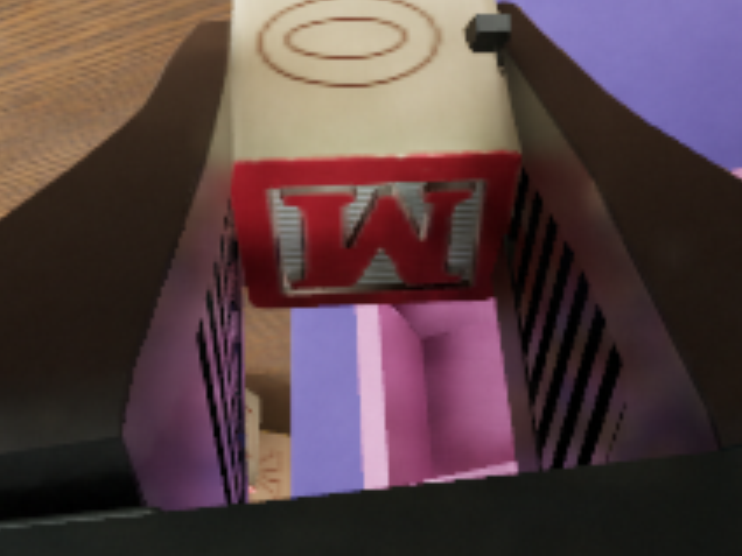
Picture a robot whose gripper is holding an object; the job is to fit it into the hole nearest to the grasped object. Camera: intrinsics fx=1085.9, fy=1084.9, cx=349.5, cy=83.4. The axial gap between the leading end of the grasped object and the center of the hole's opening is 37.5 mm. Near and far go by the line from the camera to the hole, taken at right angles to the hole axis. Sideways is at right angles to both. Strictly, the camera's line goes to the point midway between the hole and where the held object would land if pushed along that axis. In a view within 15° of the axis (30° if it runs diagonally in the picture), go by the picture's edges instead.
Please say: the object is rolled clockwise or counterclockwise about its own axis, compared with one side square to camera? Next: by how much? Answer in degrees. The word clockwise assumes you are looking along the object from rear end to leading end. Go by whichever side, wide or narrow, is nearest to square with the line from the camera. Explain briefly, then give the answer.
Across its leading end, its midline runs from (253,207) to (484,198)
Square to the camera, that would run from (253,204) to (485,201)
So it's rolled about 2° counterclockwise
Answer: Counterclockwise, 2°
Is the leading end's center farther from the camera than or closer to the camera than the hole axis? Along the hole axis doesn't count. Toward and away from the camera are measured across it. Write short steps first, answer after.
Leading end at (369,202), hole at (479,361)
Gap along the axis ≈ 37.5 mm
Pushed straight in, it lands at (475,324)
Its miss has a component of 29.5 px farther from the camera
Scale that way ≈ 5.81 px/mm
Offset = 29.5 / 5.81 = 5.1 mm
Answer: Farther
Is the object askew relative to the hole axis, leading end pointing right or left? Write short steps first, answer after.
Leading end at (369,202)
20 mm back along its center line: (367,104)
If it were straight, that would be at (294,117)
The difference has a component of 62.7 px right
At about 8.67 px/mm, that's 62.7 / 8.67 = 7.2 mm
Its rear end leans asin(7.2 / 20) = 21° that way, so its leading end points left
Answer: Left
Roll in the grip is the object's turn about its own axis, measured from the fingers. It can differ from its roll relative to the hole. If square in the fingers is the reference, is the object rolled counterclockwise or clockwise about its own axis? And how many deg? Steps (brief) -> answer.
Across its leading end, its midline runs from (253,207) to (484,198)
Square in the fingers, that would run from (253,207) to (484,198)
So it's rolled about 0°
Answer: 0°
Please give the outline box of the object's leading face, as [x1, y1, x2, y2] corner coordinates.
[250, 108, 499, 311]
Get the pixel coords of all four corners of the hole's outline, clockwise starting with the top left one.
(377,293), (564,241), (603,442), (388,488)
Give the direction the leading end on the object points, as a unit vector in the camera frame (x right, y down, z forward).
[0.02, 0.65, 0.76]
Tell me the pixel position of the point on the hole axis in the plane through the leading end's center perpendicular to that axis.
(371,242)
